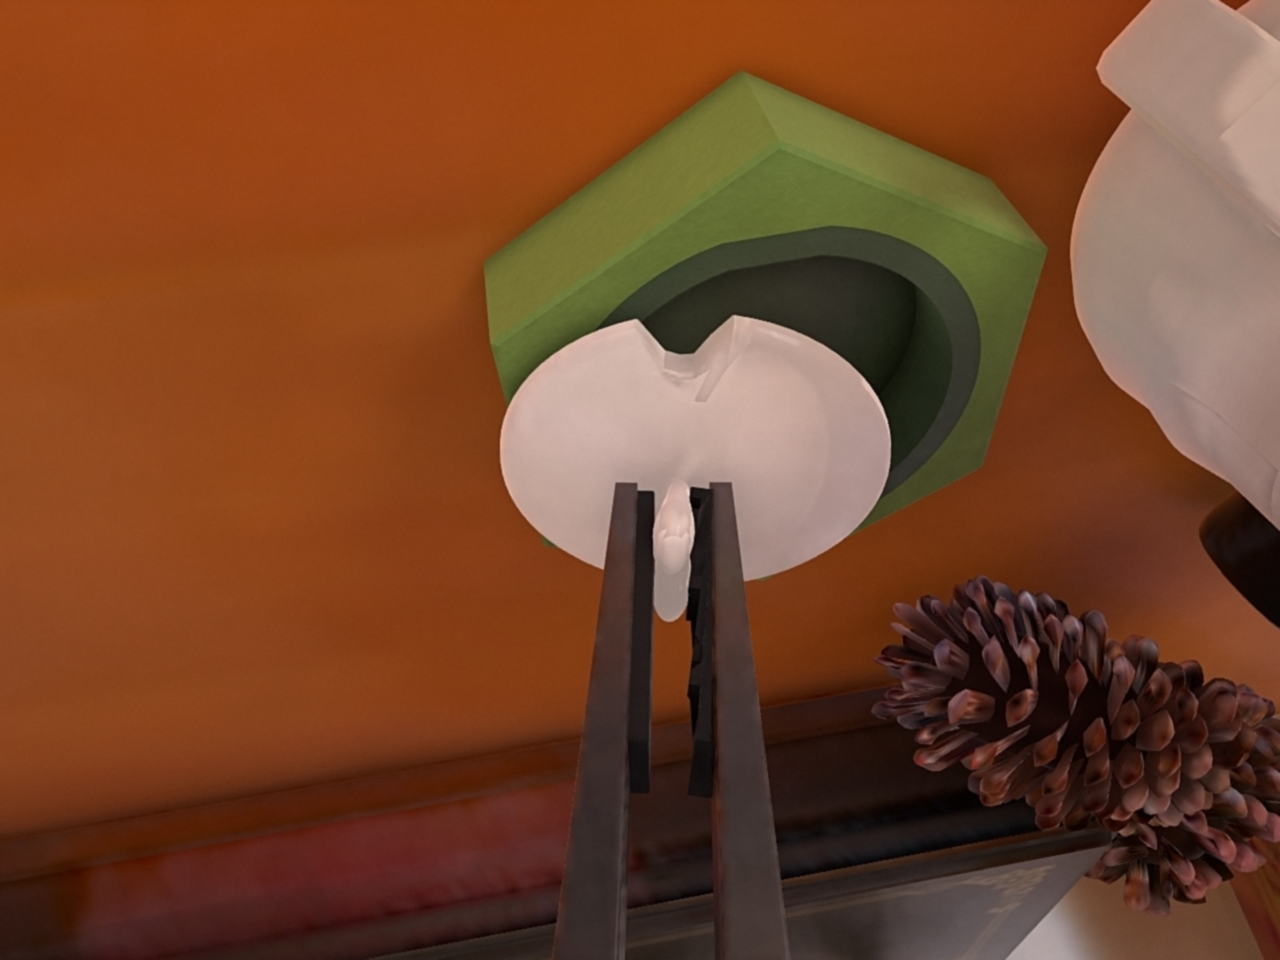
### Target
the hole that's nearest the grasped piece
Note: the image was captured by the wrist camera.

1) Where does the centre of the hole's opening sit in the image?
(769, 415)
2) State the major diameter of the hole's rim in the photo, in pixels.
380
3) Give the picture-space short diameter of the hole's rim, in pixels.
259
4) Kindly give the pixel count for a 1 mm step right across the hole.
4.9
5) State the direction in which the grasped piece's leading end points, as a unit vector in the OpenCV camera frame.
[0.04, -0.75, 0.66]
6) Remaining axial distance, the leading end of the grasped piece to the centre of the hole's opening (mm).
9.2 mm
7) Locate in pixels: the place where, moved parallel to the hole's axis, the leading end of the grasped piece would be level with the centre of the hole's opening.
(683, 429)
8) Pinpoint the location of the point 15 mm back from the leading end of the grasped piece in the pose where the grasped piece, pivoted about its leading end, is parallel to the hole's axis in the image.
(709, 520)
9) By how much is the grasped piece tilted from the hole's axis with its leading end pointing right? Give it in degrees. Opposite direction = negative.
+11.4
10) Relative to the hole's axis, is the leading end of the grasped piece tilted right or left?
Right
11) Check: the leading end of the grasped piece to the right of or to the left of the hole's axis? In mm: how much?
17.5 mm left
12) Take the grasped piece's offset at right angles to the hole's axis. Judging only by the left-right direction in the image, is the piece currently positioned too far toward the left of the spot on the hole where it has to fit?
Yes
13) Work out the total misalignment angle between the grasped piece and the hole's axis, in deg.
11.7
